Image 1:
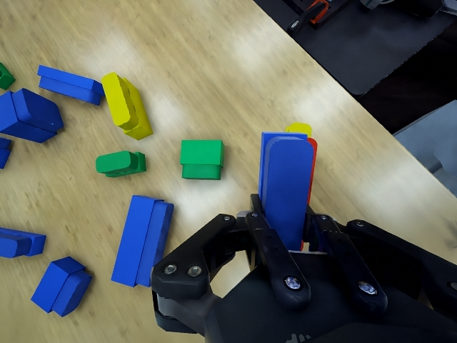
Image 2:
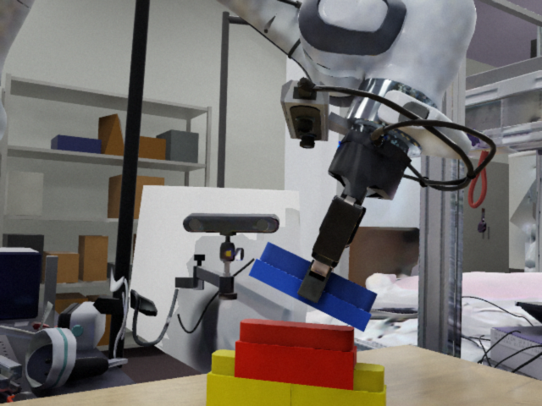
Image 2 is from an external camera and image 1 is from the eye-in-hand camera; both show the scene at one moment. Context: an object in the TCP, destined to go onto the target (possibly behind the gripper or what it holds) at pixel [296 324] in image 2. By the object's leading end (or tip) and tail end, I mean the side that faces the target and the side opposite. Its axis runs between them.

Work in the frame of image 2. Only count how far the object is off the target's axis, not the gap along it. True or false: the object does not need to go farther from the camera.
False
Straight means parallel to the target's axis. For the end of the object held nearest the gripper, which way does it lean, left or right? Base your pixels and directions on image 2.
right
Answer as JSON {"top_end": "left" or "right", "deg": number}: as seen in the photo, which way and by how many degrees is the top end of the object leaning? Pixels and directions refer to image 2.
{"top_end": "right", "deg": 24}
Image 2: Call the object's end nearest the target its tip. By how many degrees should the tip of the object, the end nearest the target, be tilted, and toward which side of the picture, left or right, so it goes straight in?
24° to the right
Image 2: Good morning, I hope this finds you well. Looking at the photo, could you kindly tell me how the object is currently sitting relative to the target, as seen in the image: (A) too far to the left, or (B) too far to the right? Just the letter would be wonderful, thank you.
B
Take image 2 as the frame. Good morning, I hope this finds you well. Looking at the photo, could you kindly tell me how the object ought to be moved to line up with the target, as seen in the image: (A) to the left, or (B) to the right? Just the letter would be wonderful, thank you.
A
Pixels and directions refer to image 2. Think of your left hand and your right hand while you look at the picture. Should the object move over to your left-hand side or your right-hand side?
It should move over to the left-hand side.
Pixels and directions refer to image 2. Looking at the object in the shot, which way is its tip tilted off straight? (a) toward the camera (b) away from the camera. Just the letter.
a
